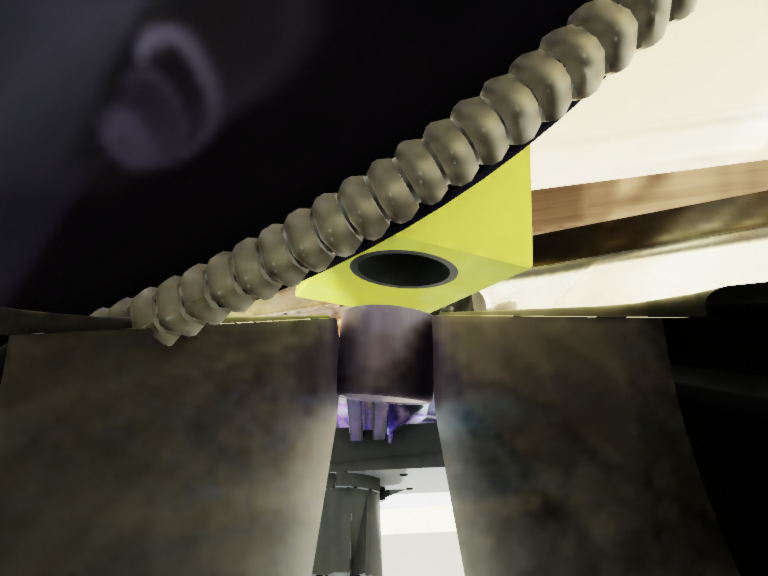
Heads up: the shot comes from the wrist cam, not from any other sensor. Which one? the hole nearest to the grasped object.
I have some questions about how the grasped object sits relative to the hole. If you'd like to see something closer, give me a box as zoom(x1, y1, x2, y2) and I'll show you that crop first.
zoom(250, 210, 530, 490)
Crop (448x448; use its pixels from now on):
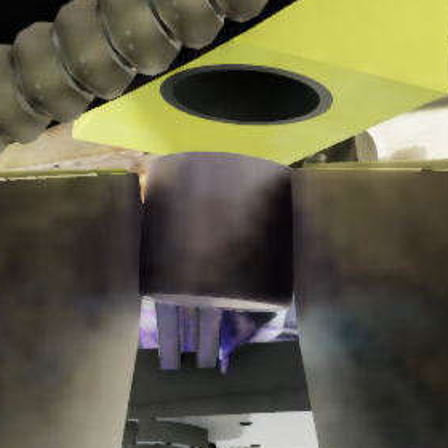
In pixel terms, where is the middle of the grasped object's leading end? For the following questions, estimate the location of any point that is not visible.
(223, 173)
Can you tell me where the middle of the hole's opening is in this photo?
(245, 98)
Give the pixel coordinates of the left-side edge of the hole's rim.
(172, 92)
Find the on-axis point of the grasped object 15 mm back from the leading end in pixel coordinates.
(212, 303)
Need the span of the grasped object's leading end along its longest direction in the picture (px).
153 px
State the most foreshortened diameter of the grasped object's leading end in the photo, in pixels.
39 px
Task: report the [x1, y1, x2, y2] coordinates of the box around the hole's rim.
[172, 69, 320, 122]
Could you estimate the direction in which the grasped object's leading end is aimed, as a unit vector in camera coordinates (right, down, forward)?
[0.09, -0.94, 0.32]
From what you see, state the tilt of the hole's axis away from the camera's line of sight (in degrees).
69.7°
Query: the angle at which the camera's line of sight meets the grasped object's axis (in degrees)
75.2°
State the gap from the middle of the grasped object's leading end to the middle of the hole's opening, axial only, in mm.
10.9 mm
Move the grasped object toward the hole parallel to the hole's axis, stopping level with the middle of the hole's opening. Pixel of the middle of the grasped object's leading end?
(230, 87)
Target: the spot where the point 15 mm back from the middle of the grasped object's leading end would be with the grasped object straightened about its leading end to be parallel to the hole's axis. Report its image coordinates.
(213, 304)
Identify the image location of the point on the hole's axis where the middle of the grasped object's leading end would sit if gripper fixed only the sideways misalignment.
(239, 181)
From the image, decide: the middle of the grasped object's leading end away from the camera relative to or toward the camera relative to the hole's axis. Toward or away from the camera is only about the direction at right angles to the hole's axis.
Toward
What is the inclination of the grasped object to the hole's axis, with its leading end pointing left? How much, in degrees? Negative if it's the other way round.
-0.5
